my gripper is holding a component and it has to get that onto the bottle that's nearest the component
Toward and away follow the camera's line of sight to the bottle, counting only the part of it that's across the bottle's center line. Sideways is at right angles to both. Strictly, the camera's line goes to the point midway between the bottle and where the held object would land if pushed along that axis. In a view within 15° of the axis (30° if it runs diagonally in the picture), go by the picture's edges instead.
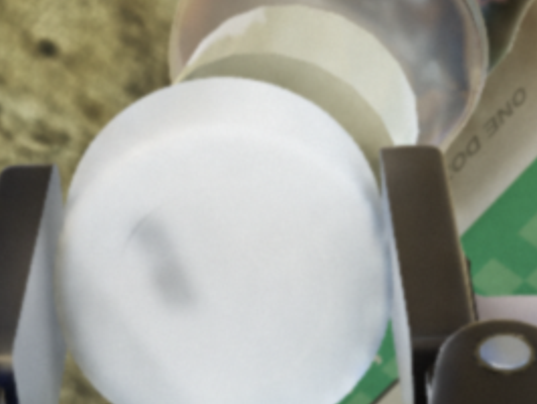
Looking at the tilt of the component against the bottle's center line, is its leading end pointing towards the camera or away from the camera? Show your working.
Leading end at (223, 231)
10 mm back along its center line: (222, 261)
If it were straight, that would be at (202, 275)
The difference has a component of 19.0 px towards the camera
At about 6.63 px/mm, that's 19.0 / 6.63 = 2.9 mm
Its rear end leans asin(2.9 / 10) = 17° that way, so its leading end points away from the camera
=> Away
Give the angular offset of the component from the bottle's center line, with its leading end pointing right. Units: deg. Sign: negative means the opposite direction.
-9
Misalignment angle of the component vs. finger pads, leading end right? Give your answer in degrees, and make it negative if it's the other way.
-1
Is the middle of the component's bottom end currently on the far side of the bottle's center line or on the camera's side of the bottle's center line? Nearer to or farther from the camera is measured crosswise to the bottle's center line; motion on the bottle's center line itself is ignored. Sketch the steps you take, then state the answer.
Leading end at (223, 231), bottle at (272, 170)
Gap along the axis ≈ 13.7 mm
Pushed straight on, it lands at (249, 178)
Its miss has a component of 17.3 px away from the camera
Scale that way ≈ 6.16 px/mm
Offset = 17.3 / 6.16 = 2.8 mm
=> Far side
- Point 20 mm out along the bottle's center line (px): (235, 250)
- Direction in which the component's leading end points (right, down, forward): [0.04, -0.20, 0.98]
